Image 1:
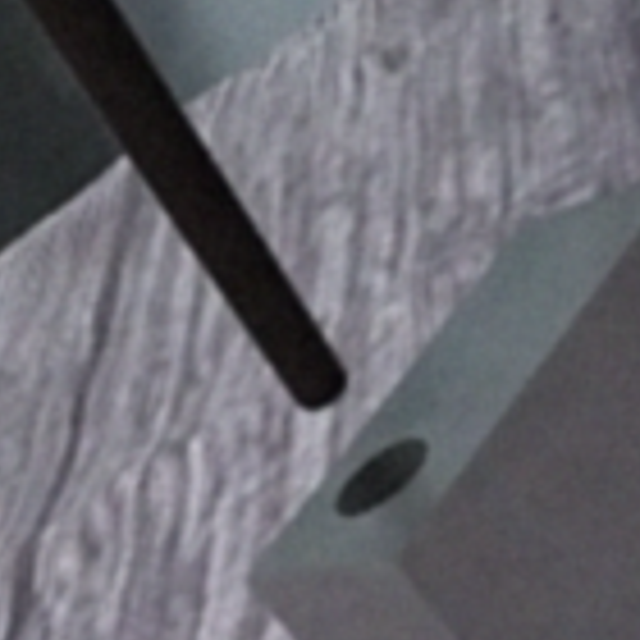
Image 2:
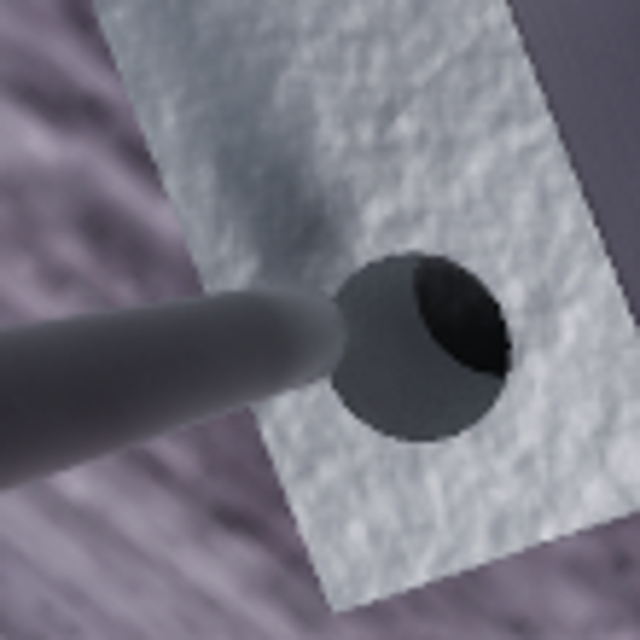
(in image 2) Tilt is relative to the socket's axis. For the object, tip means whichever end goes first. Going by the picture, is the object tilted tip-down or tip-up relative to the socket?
tip-down

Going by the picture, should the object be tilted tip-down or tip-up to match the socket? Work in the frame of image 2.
tip-up

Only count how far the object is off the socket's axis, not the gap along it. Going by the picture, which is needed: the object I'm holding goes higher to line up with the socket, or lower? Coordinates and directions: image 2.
lower

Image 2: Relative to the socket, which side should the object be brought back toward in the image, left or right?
Right
